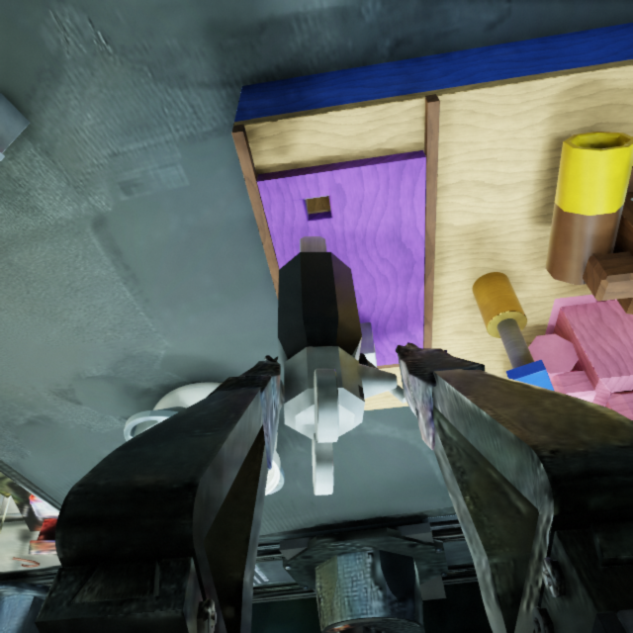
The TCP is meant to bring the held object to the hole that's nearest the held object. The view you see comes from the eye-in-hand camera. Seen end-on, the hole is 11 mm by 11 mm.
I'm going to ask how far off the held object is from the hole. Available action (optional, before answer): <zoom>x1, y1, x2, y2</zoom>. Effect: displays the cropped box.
<zoom>240, 150, 410, 320</zoom>
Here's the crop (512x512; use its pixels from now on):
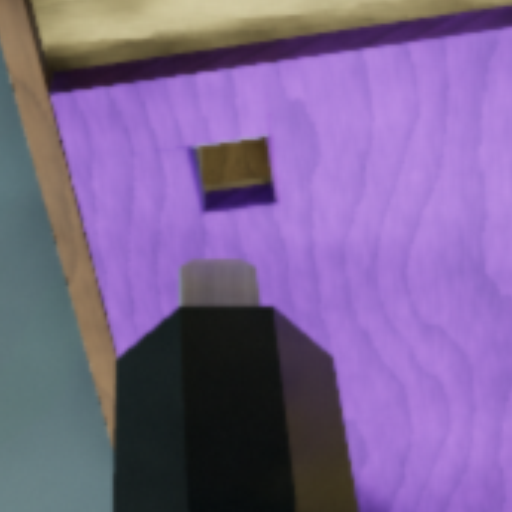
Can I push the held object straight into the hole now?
No. Tilt the held object's rear end 2.4° away from the camera, pivoting on its leading end. Turn it 9.6° counterclockwise, as seen from its rear end. Shift the held object 3.2 mm right and 4.8 mm away from the camera. Then push it straight in.
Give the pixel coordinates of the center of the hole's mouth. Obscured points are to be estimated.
(234, 176)
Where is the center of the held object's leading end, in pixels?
(215, 280)
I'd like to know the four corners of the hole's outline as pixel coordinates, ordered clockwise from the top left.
(190, 148), (268, 137), (277, 204), (202, 214)
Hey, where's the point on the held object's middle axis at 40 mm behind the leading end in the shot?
(230, 480)
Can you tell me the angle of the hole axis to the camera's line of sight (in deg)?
32.7°
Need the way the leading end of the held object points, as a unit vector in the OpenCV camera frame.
[-0.05, -0.68, 0.74]
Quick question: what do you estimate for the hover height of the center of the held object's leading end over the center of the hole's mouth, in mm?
32.5 mm
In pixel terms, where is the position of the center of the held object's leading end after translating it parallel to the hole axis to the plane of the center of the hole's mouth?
(212, 149)
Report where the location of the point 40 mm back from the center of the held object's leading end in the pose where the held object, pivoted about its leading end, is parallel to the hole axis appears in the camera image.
(221, 491)
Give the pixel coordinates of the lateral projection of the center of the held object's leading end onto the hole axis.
(240, 308)
